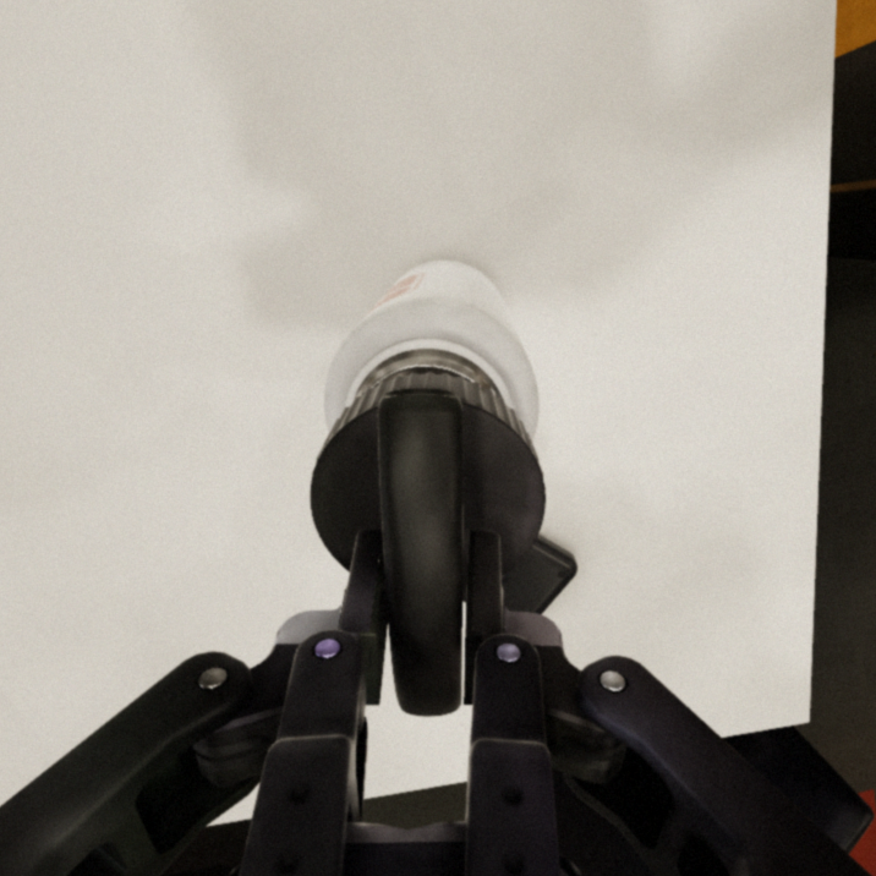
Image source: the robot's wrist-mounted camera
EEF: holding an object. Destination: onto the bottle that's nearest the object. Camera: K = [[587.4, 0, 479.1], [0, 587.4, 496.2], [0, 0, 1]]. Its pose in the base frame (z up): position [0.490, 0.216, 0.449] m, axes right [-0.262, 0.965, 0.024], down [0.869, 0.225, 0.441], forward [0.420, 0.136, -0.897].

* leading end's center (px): (430, 472)
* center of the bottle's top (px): (427, 441)
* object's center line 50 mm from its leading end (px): (426, 567)
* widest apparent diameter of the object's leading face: 211 px
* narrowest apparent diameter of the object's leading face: 185 px
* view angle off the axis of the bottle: 21°
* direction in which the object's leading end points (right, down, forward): [-0.05, -0.51, 0.86]
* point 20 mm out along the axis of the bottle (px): (423, 463)
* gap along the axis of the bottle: 26.8 mm
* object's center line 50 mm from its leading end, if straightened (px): (420, 554)
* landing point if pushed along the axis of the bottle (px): (434, 443)
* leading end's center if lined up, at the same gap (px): (422, 471)
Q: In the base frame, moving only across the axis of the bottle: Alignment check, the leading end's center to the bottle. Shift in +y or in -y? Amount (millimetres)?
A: -y, 2.8 mm
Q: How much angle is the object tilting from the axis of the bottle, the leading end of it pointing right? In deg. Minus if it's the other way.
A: -2
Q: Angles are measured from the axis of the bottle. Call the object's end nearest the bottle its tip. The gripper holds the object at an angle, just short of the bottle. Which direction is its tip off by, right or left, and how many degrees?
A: Left, 2 degrees
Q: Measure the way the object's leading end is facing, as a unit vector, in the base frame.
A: [-0.07, -0.04, -1.00]
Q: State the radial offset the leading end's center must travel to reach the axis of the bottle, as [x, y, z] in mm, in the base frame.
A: [0.2, -2.8, 0.0]
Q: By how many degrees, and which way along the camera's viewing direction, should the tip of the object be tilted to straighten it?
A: 4° away from the camera
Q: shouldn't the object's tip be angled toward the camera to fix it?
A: no
